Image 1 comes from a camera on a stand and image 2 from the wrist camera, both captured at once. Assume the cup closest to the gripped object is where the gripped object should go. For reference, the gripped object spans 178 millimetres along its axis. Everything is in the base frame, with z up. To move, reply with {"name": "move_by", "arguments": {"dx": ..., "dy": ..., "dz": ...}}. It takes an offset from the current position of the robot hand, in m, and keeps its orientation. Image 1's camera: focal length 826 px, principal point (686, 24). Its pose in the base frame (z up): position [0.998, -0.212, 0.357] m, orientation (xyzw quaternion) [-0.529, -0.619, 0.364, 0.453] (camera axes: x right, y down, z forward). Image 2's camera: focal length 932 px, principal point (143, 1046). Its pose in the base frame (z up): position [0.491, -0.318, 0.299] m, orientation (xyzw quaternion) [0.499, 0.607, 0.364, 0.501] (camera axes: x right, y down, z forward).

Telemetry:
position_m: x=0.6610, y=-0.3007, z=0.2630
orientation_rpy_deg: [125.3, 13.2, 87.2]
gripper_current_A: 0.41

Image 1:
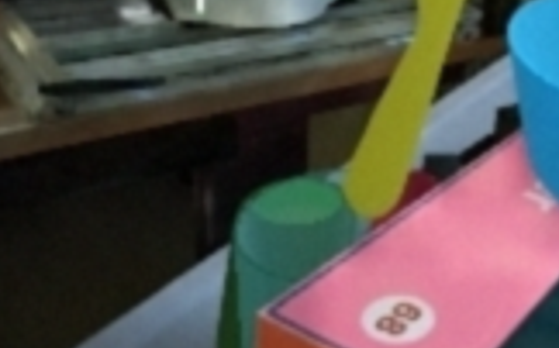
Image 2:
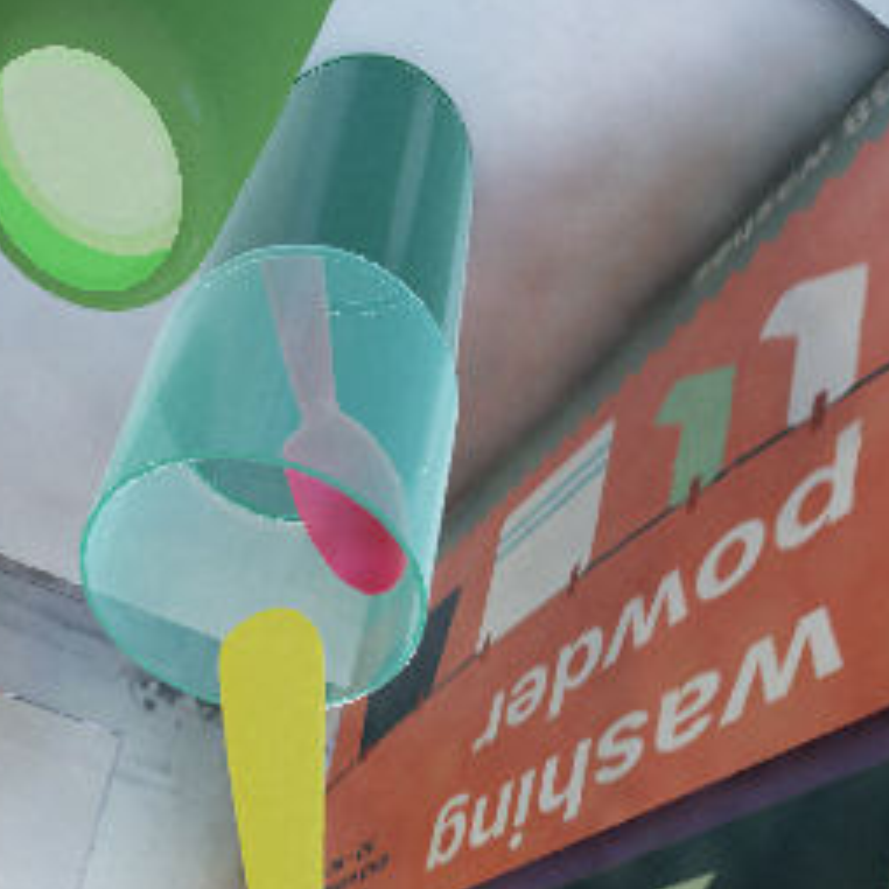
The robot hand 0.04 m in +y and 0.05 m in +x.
{"name": "move_by", "arguments": {"dx": 0.0500, "dy": 0.0400, "dz": 0.0000}}
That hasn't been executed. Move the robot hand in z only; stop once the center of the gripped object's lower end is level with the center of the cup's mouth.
{"name": "move_by", "arguments": {"dx": 0.0000, "dy": 0.0000, "dz": -0.0020}}
